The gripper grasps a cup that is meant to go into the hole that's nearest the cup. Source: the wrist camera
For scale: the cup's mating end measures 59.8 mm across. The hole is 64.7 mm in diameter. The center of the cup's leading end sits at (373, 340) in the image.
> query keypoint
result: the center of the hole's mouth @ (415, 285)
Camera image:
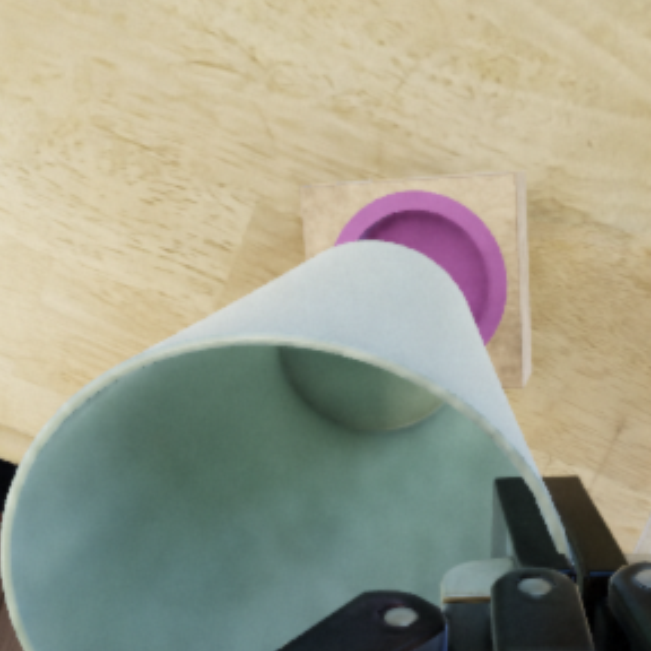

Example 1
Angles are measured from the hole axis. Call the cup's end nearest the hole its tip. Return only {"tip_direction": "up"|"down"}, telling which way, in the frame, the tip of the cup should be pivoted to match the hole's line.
{"tip_direction": "down"}
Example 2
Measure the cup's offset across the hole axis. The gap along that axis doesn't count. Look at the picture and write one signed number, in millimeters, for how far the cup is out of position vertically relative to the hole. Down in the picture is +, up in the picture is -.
-8.8 mm
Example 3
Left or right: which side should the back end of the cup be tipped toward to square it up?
Left
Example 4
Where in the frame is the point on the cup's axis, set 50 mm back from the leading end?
(350, 410)
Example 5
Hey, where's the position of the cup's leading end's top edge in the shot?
(371, 239)
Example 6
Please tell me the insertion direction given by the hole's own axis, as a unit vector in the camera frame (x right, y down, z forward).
[0.23, -0.31, 0.92]
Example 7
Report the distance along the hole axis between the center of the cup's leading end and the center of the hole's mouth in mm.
Unclear from this far: about 131 to 175 mm. A closer look would help.
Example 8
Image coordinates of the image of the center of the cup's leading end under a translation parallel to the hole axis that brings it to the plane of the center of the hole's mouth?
(471, 267)
